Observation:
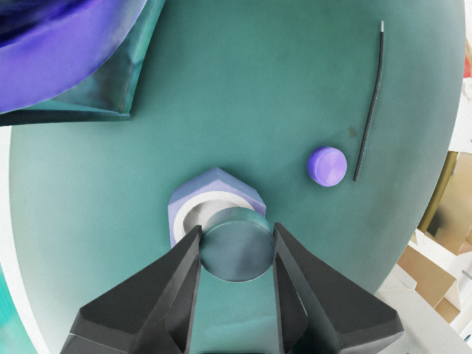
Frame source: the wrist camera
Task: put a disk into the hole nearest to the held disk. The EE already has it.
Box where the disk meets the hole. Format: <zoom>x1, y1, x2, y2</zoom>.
<zoom>140, 120, 300, 280</zoom>
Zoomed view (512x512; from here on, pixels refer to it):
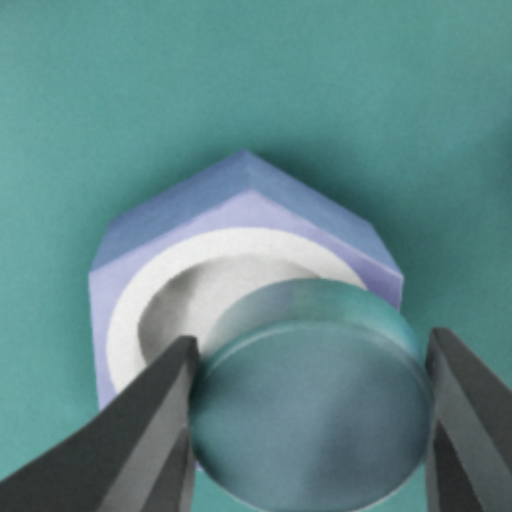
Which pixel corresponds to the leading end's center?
(310, 379)
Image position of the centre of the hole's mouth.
(246, 358)
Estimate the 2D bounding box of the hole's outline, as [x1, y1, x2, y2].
[132, 253, 357, 447]
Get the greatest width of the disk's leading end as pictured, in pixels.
225
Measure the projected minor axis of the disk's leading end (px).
188
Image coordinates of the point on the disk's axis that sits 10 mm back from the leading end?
(310, 412)
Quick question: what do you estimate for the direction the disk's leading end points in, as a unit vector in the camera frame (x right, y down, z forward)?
[0.00, -0.28, 0.96]
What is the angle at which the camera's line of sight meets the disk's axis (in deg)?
32
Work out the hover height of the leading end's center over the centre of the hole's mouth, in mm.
5.5
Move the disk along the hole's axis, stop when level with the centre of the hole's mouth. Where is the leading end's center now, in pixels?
(306, 363)
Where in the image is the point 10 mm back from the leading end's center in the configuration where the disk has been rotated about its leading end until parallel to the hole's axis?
(318, 412)
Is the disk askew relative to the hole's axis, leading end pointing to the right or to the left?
right
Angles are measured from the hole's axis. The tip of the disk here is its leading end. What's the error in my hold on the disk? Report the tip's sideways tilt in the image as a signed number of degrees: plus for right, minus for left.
7°
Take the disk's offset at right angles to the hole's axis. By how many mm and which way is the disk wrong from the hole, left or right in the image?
10.3 mm right
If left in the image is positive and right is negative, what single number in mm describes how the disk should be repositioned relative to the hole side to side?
+10.3 mm
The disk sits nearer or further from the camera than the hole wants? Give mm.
Further, 3.0 mm.
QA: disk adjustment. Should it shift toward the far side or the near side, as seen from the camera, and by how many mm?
Near side, 3.0 mm
